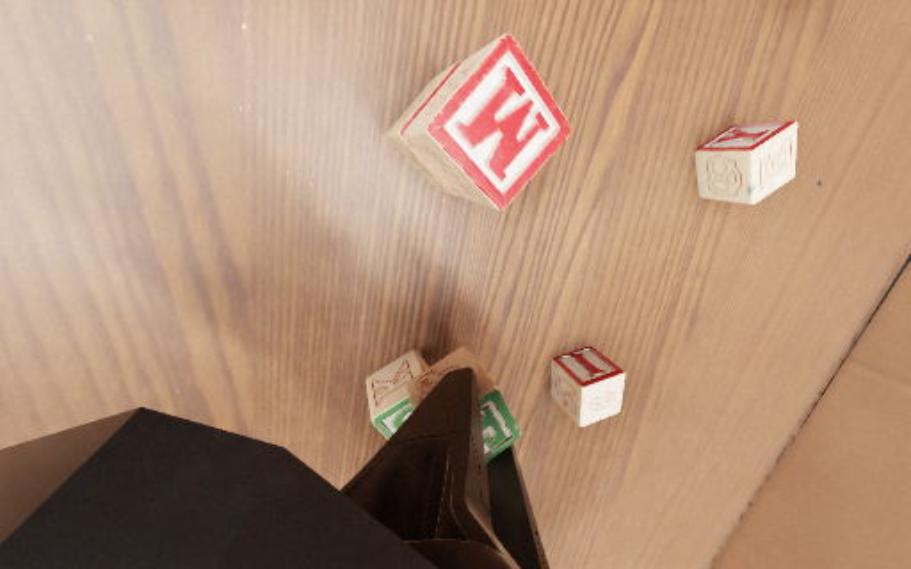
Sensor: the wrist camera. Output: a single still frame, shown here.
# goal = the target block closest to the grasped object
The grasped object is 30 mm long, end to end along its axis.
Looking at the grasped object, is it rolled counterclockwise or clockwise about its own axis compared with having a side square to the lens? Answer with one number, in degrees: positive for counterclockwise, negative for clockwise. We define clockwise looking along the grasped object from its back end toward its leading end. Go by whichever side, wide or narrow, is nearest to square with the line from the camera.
+2.4
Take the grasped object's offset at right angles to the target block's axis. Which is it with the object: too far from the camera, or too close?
Too close to the camera, 13 mm.
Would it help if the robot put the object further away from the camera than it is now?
Yes
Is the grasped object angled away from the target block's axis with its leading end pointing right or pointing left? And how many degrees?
2.6 deg left
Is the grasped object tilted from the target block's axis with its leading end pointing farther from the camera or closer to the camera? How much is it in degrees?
0.9 deg farther
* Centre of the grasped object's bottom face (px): (449, 386)
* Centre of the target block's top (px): (416, 422)
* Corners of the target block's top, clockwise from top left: (369, 421), (430, 382), (458, 423), (403, 458)
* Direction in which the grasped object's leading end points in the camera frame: [-0.36, -0.33, 0.87]
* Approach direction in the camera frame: [-0.32, -0.36, 0.87]
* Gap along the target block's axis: 2 mm
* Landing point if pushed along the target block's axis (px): (447, 383)
